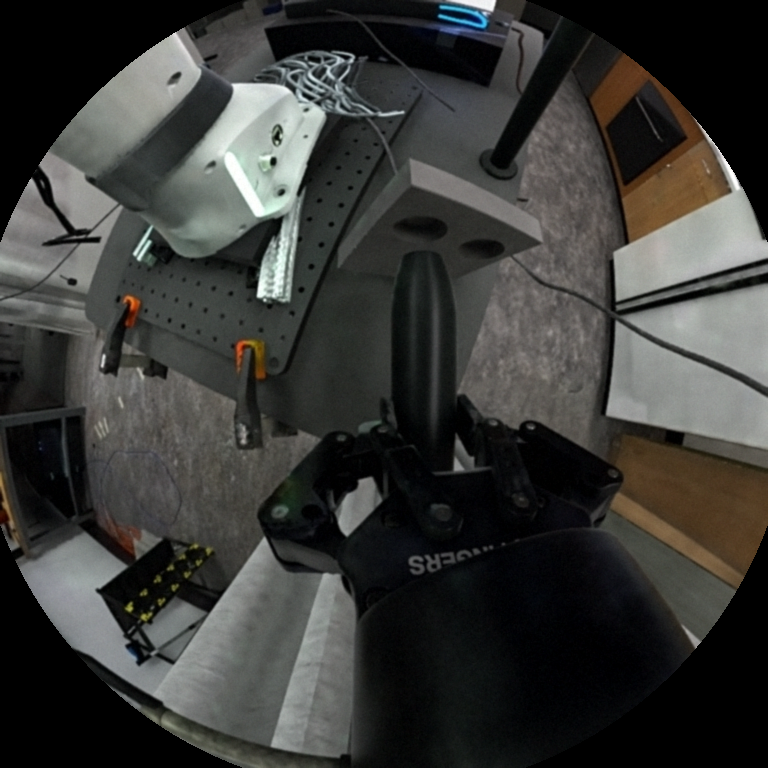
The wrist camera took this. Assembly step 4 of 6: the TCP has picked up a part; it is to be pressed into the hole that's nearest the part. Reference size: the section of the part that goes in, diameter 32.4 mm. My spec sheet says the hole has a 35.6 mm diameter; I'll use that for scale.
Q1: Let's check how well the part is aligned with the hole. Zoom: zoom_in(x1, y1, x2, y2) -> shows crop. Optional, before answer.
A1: zoom_in(200, 190, 520, 510)
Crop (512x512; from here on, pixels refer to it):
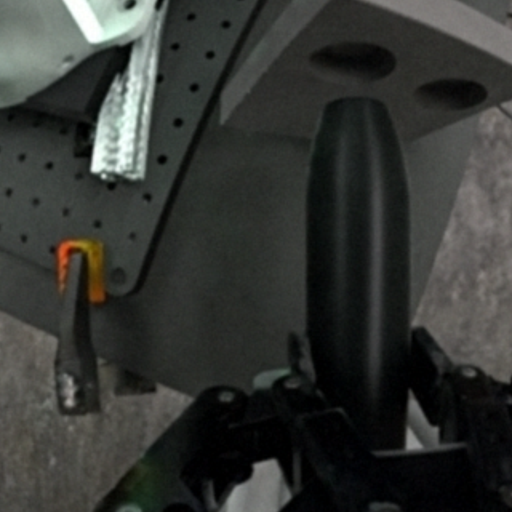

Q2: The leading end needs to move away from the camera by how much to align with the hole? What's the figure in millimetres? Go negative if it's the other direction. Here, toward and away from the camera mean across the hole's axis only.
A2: +2.5

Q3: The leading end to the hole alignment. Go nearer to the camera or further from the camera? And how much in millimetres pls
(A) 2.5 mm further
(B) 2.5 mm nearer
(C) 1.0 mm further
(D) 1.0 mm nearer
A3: A

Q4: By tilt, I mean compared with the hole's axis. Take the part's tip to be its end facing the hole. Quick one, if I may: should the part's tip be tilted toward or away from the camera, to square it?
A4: Away

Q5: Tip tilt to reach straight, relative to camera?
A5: 4° away from the camera.

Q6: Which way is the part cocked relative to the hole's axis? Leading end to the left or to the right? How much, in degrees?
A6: right, 1°

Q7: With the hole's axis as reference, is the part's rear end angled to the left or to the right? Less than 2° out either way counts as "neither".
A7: neither
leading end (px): x=355, y=105
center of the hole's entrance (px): x=351, y=64
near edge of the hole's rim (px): x=350, y=41
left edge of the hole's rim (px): x=306, y=66
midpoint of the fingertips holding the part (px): x=354, y=352
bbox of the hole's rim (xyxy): [306, 41, 396, 84]
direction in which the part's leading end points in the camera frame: [-0.01, -1.00, -0.09]
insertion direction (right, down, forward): [-0.01, -1.00, -0.02]
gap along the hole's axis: 19.9 mm
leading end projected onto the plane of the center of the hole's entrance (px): x=352, y=61
